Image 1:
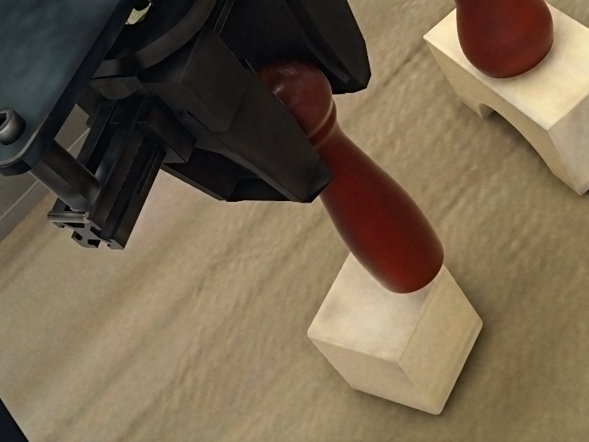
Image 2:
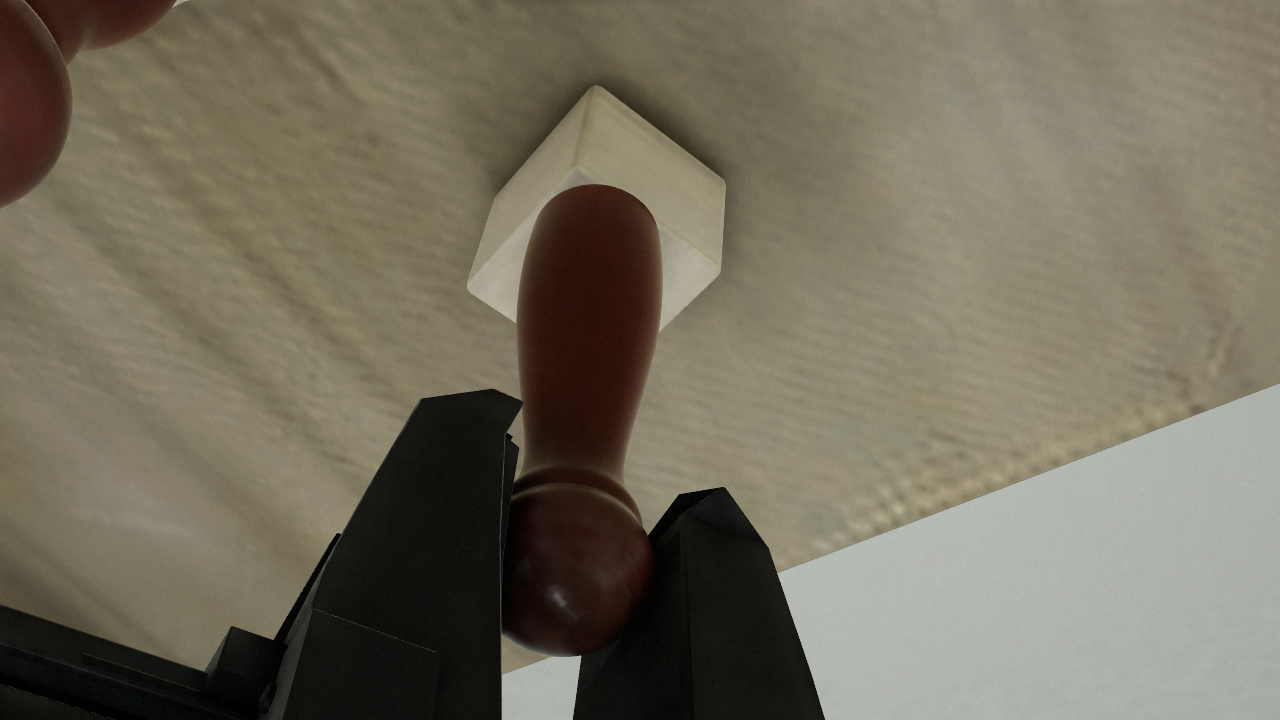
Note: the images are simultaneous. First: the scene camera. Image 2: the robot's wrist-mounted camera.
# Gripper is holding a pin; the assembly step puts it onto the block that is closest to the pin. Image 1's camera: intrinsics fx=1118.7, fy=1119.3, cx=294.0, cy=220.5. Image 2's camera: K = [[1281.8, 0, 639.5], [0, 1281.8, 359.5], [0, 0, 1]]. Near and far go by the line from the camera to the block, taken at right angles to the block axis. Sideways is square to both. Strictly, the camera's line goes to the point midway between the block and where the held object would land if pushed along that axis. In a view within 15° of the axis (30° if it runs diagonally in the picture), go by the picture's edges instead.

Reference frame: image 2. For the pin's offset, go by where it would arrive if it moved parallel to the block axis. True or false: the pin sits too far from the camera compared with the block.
False

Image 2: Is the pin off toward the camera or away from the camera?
toward the camera

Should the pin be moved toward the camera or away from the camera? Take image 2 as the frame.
away from the camera
